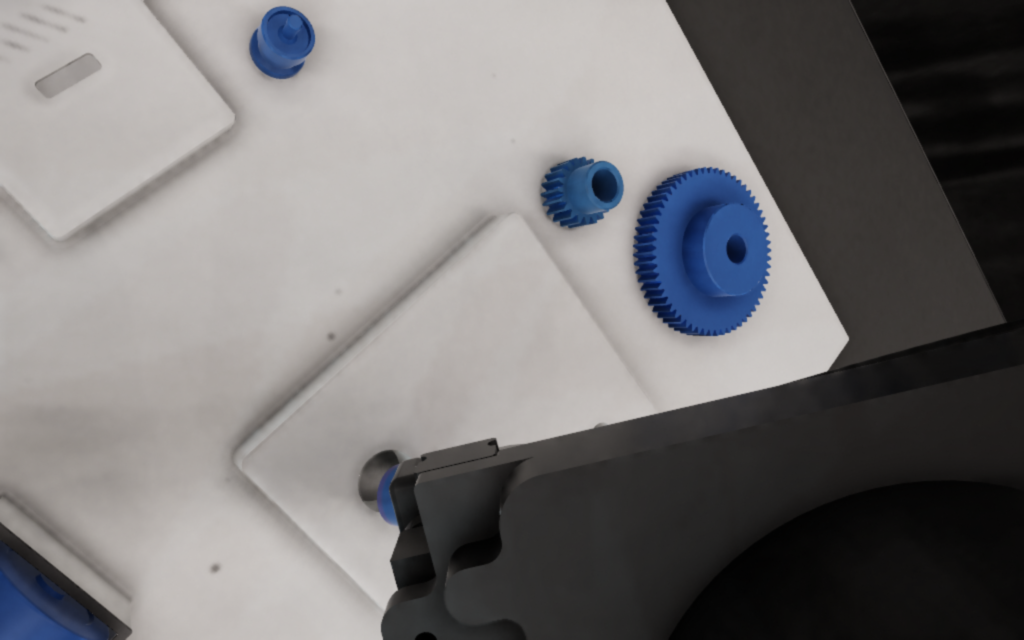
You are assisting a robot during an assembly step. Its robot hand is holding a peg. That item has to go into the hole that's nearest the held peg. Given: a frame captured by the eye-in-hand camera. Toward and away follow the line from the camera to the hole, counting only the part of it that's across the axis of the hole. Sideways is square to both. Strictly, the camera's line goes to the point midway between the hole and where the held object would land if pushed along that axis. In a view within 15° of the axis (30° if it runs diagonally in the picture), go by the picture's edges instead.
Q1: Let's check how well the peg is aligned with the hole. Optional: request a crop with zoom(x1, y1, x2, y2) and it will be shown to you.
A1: zoom(340, 420, 490, 570)
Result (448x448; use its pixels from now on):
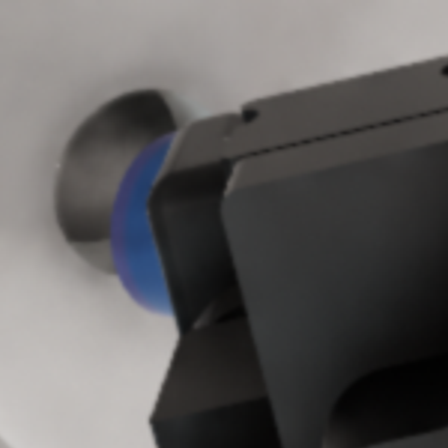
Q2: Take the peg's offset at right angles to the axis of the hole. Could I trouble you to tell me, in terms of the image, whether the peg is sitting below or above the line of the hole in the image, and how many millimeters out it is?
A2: Below, 1.7 mm
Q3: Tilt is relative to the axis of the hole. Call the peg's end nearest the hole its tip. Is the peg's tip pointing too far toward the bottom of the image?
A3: Yes
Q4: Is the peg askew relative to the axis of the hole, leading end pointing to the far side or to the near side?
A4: near side
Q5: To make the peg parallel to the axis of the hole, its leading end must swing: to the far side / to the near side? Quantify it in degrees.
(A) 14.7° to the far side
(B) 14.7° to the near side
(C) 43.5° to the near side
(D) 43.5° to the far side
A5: A
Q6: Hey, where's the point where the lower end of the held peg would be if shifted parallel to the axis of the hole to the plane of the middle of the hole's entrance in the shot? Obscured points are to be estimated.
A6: (153,209)
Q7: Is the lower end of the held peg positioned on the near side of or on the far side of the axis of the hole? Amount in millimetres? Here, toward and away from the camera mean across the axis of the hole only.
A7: 2.0 mm to the far side
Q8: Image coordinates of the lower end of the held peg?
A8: (176,222)
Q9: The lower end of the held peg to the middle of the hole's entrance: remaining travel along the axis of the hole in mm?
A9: 5.8 mm
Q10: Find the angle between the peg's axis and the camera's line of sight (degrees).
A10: 42.1
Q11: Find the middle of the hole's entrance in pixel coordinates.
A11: (145,182)
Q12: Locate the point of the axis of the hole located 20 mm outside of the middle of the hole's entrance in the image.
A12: (230,230)
